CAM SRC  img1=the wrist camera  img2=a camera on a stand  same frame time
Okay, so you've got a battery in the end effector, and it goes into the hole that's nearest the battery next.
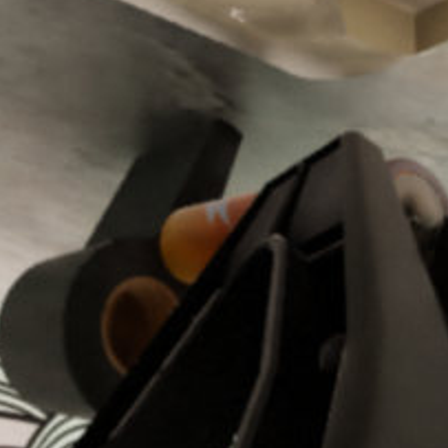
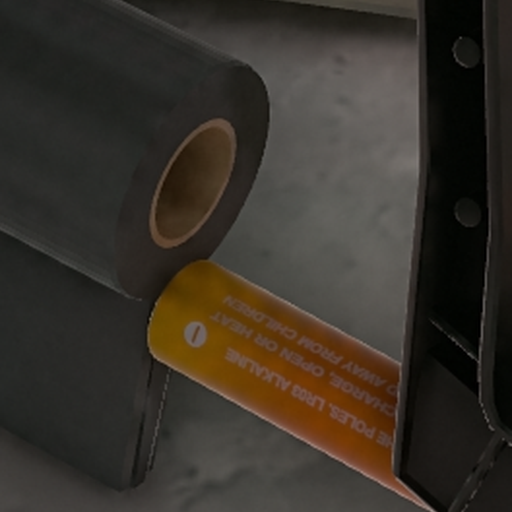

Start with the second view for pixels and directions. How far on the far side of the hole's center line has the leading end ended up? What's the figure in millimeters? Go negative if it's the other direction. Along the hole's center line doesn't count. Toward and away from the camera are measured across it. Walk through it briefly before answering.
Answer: The second view: leading end at [177, 306], hole at [193, 183]
The first view: leading end at [188, 245], hole at [144, 327]
Let g be the gap along the axis, d the offset away from the second view's camera, and s the offset downward in the second view
s ≈ 10.6 mm
In the second view it looks 3.9 mm out along the axis: 0.9 g + 0.44 d - 0.01 s = 3.9
In the first view it looks -10.3 mm across the axis (down is positive): -0.93 d - 0.36 s = -10.3
Solving: g = 1.0 mm, d = 7.0 mm
So: 7.0

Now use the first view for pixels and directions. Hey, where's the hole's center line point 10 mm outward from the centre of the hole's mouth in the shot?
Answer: [179, 326]

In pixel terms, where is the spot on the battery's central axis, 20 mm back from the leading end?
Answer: [272, 233]

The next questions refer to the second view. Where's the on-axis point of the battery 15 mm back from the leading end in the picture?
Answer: [307, 377]

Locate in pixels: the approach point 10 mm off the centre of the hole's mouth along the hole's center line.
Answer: [283, 229]

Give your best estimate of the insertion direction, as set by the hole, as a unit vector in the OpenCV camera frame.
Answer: [-0.85, -0.42, 0.32]

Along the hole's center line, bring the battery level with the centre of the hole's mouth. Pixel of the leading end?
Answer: [168, 301]

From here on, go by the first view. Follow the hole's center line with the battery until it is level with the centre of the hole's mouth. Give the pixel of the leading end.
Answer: [185, 246]

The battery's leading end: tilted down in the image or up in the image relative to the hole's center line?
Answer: Up

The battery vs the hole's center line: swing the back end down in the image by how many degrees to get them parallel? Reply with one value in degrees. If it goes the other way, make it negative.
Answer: -2
